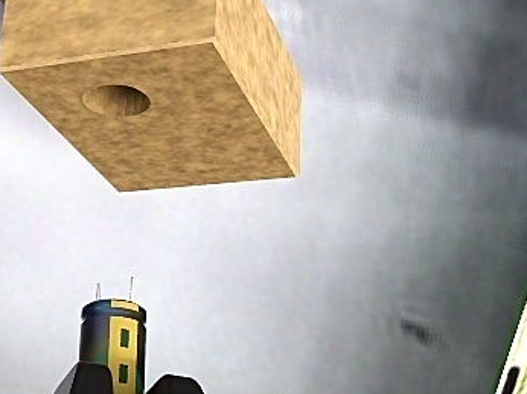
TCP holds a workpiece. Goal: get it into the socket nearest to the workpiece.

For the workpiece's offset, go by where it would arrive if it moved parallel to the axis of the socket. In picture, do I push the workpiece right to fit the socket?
No
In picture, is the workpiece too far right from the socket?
Yes
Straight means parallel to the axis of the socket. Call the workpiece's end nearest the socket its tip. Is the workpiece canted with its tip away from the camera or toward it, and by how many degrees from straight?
Tip away from the camera, 6°
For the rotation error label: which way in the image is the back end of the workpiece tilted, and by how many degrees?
Right, 2°
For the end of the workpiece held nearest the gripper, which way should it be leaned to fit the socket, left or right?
left
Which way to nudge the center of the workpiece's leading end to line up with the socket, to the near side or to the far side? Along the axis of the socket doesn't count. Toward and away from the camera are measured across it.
Far side
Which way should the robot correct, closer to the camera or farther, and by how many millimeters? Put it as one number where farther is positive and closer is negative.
+8.4 mm
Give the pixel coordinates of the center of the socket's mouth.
(116, 101)
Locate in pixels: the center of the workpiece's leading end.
(115, 280)
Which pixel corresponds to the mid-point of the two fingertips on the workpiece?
(113, 383)
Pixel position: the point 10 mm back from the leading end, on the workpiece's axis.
(112, 353)
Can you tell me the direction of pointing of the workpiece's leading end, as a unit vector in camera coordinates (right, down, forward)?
[0.06, -0.90, 0.43]
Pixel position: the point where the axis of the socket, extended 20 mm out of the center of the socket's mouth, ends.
(105, 229)
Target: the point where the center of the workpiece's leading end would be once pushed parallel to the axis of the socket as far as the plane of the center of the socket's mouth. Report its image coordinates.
(132, 74)
